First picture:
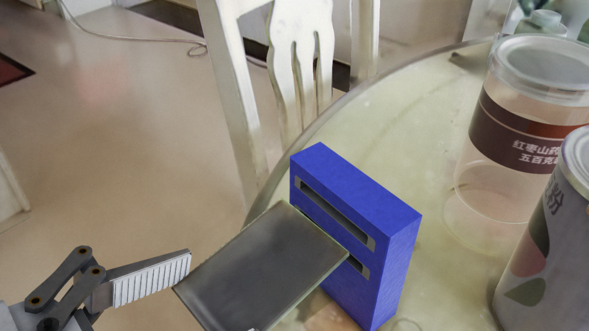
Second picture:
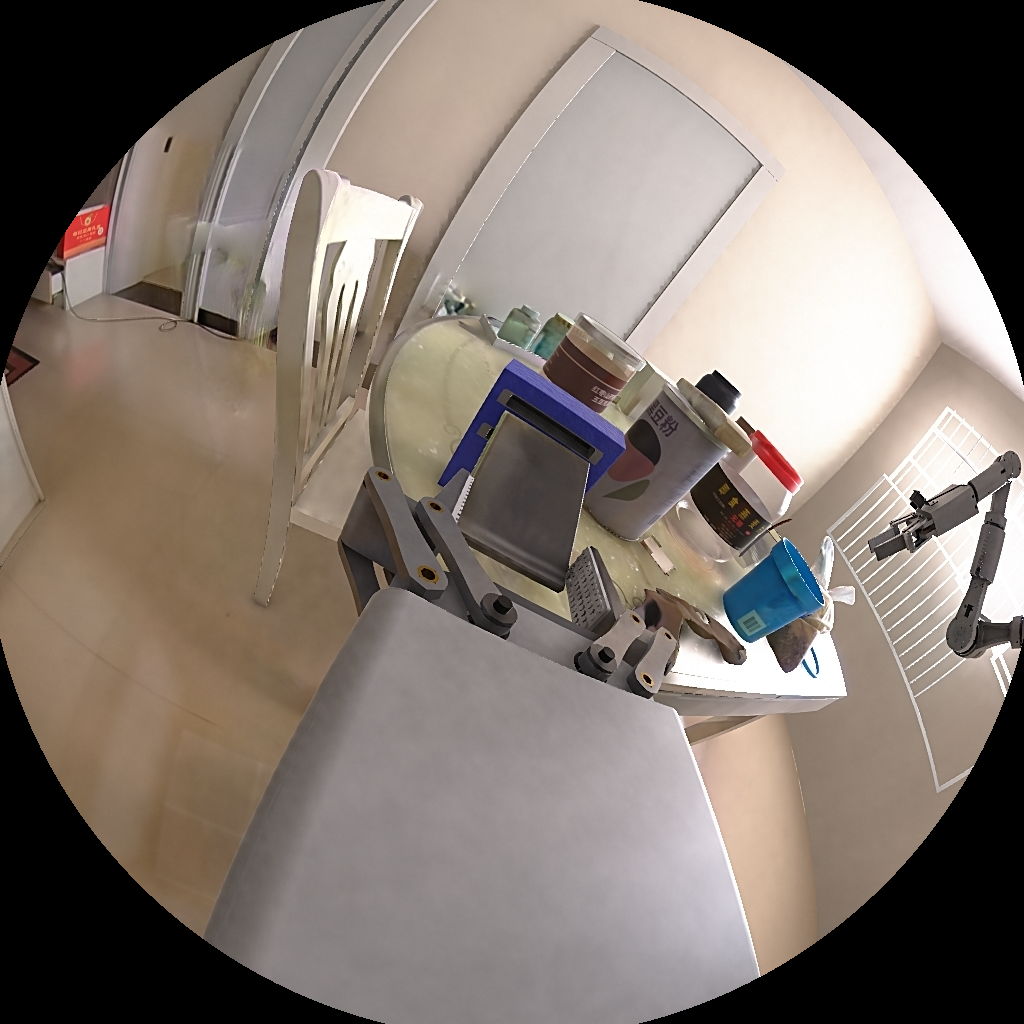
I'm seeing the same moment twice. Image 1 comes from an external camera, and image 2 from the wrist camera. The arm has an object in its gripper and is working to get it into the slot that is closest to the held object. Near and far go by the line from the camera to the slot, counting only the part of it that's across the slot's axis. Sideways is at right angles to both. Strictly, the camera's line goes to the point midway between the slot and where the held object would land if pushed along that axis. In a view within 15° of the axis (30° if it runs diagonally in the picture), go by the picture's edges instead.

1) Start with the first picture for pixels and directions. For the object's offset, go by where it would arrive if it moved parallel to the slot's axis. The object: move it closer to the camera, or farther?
Closer
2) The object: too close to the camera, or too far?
Too far
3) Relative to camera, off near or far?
Far
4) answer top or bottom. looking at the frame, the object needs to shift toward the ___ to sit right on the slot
top
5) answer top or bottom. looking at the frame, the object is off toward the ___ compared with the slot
bottom
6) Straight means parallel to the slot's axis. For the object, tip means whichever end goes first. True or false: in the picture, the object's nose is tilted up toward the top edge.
True
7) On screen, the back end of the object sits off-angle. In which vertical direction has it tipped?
Down
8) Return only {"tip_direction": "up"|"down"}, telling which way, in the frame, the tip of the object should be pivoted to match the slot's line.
{"tip_direction": "down"}
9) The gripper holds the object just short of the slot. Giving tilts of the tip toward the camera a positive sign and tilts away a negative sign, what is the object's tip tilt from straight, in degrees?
+9°
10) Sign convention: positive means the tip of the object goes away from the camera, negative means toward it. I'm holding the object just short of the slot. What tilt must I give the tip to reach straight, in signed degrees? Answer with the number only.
9
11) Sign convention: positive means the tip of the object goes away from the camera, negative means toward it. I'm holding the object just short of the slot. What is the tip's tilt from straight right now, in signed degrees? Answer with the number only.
-9
